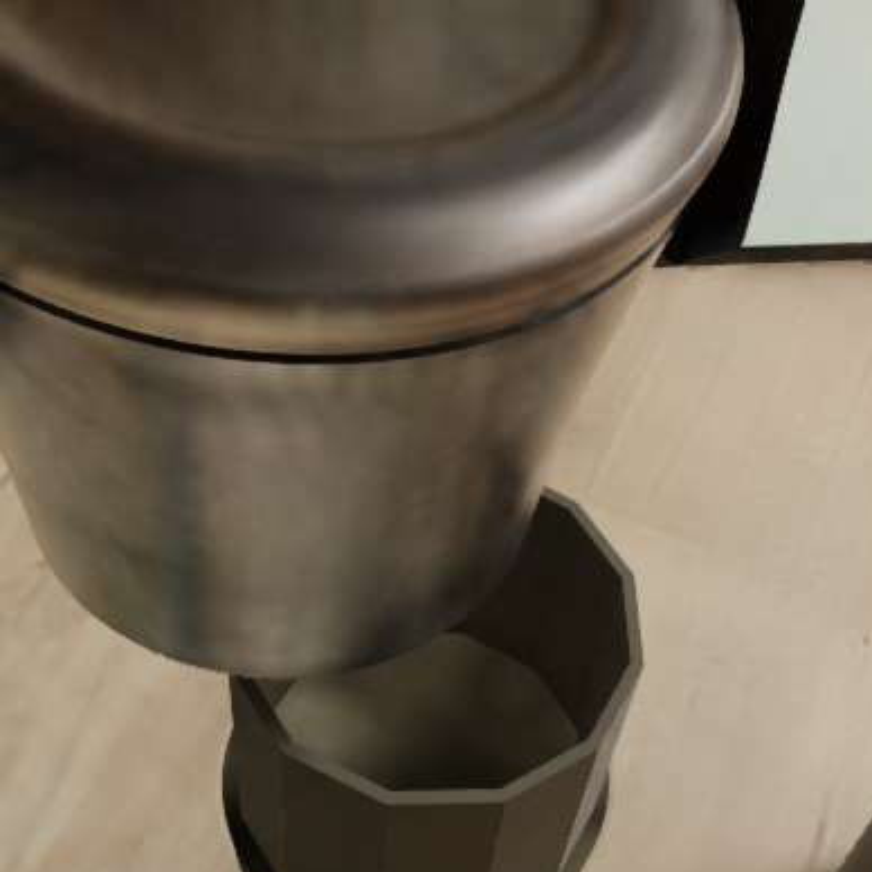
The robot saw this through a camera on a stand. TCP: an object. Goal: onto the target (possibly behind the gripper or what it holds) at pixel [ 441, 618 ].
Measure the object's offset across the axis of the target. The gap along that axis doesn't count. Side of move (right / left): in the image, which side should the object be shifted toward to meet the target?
Right
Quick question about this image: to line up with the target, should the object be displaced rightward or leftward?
It should be displaced rightward.
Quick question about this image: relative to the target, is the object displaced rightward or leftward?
It's displaced leftward.
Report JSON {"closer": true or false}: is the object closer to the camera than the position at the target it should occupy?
{"closer": false}
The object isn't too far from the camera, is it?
Yes, it is.
